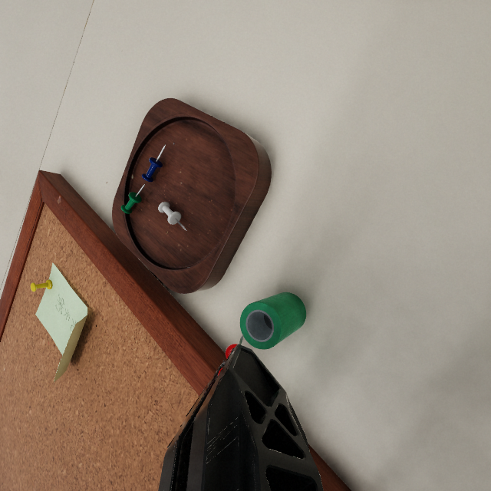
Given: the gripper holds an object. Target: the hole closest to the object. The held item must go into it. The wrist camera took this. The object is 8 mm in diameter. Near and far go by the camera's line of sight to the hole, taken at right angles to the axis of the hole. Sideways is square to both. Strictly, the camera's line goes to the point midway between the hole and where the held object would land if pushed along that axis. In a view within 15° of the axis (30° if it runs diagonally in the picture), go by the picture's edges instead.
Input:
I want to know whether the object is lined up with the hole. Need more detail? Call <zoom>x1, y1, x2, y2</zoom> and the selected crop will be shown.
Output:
<zoom>200, 280, 300, 380</zoom>
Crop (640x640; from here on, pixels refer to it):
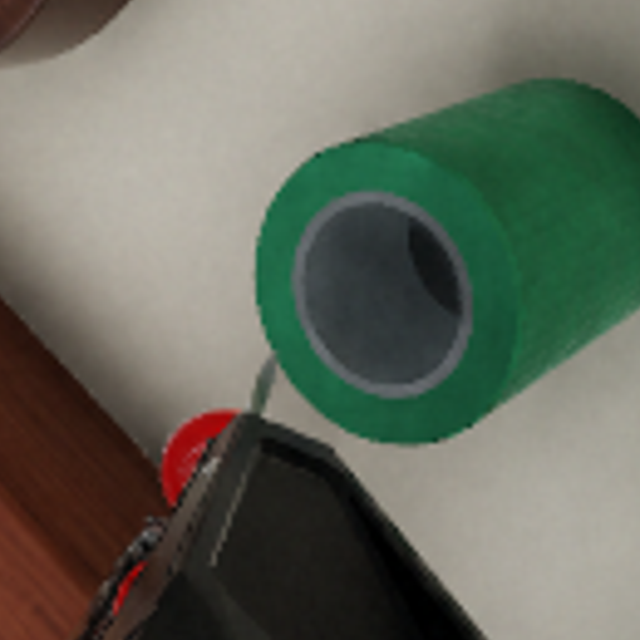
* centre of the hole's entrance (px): [380, 293]
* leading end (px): [275, 349]
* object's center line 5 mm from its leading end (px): [259, 398]
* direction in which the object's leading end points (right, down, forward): [0.19, -0.29, 0.94]
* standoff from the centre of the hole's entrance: 4.0 mm
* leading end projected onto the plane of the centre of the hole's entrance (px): [309, 332]
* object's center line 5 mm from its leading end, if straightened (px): [231, 371]
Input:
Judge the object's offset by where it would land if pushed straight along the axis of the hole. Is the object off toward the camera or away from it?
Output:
away
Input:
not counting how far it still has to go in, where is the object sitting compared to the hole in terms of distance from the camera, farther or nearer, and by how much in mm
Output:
farther, 5.9 mm
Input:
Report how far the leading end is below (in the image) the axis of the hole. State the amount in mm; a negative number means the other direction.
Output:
0.1
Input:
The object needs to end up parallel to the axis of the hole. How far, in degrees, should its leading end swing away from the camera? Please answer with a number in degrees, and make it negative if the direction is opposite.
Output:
-8
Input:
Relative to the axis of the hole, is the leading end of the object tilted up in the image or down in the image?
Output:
up
